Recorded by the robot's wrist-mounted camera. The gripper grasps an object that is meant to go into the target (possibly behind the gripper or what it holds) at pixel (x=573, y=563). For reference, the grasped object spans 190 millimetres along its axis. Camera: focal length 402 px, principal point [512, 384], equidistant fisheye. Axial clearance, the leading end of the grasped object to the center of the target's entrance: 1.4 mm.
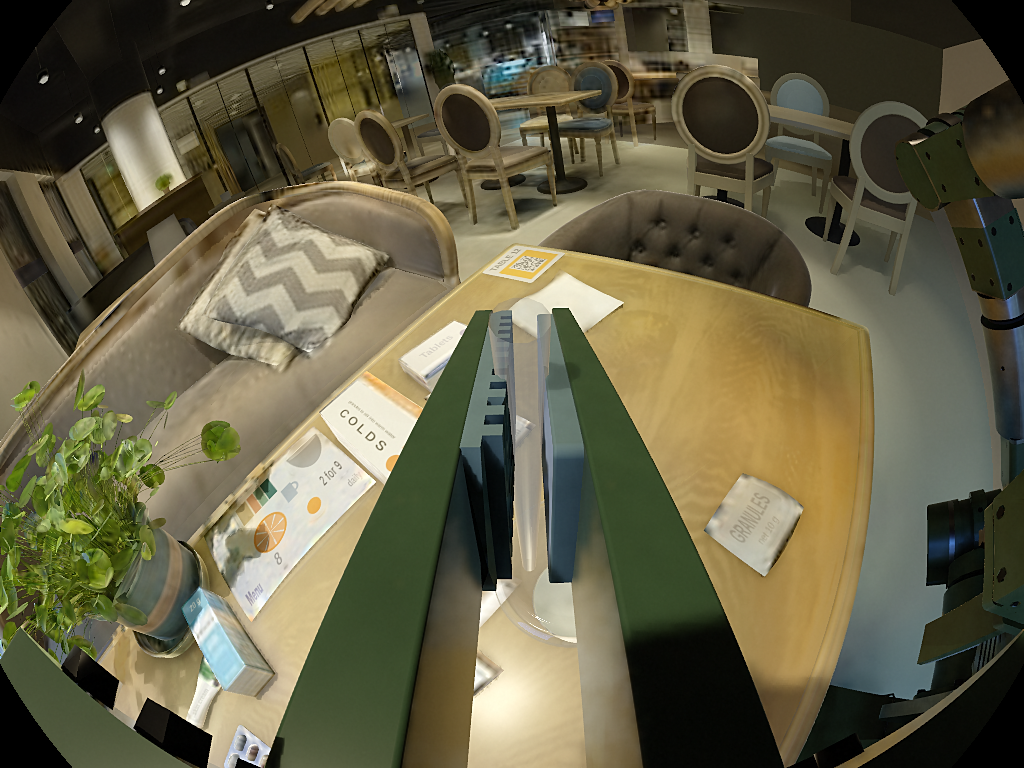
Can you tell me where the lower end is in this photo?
[529, 564]
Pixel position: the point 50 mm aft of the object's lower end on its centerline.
[528, 549]
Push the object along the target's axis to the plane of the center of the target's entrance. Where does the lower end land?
[529, 565]
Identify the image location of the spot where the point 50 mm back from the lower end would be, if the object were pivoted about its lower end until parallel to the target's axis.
[513, 529]
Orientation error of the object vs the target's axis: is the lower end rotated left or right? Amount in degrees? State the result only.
left, 5 degrees
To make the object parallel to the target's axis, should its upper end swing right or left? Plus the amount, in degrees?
left, 5 degrees
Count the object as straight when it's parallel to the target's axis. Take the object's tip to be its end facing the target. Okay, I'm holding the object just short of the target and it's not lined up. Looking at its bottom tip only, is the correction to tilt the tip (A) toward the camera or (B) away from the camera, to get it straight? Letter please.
A
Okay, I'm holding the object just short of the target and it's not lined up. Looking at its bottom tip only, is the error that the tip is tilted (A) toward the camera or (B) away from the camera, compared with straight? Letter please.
B
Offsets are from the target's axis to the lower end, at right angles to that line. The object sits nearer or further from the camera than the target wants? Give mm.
Further, 6.1 mm.
